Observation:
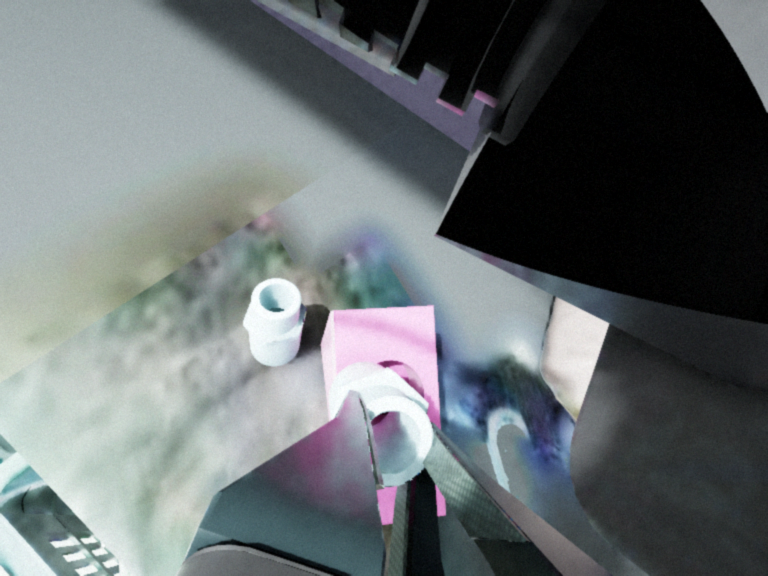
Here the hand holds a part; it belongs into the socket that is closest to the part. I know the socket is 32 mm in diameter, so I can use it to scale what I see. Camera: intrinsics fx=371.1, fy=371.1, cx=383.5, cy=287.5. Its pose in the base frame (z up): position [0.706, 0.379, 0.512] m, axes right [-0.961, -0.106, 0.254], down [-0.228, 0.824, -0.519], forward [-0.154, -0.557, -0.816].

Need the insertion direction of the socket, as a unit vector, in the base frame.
[0.00, -0.47, -0.88]
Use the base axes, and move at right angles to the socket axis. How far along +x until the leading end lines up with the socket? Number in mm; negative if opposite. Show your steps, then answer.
Move right ≈ 12.0 mm, along [-0.98, -0.19, 0.10]
Move toward the bottom of the picture ≈ 0.4 mm, along [-0.22, 0.86, -0.46]
x: 12.0 × -0.98 + 0.4 × -0.22 = -11.8 mm
=> -11.8
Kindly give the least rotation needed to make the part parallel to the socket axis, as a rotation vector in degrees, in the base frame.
[-1, 0, 0]
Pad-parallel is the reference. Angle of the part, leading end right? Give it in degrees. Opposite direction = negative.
0
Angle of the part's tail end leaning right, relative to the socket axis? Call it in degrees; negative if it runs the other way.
0
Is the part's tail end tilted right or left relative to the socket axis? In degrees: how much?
0 degrees
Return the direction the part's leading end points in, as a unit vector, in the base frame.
[0.00, -0.46, -0.89]
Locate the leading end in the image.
[364, 397]
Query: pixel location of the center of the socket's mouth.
[390, 396]
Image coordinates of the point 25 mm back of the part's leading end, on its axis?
[372, 410]
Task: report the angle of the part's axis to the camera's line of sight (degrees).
14
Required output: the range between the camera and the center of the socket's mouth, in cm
17.5 cm
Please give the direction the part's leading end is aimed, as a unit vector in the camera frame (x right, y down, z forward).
[-0.18, 0.08, 0.98]
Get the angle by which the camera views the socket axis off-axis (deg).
16
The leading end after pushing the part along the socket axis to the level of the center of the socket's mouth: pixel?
[363, 396]
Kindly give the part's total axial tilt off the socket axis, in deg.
1
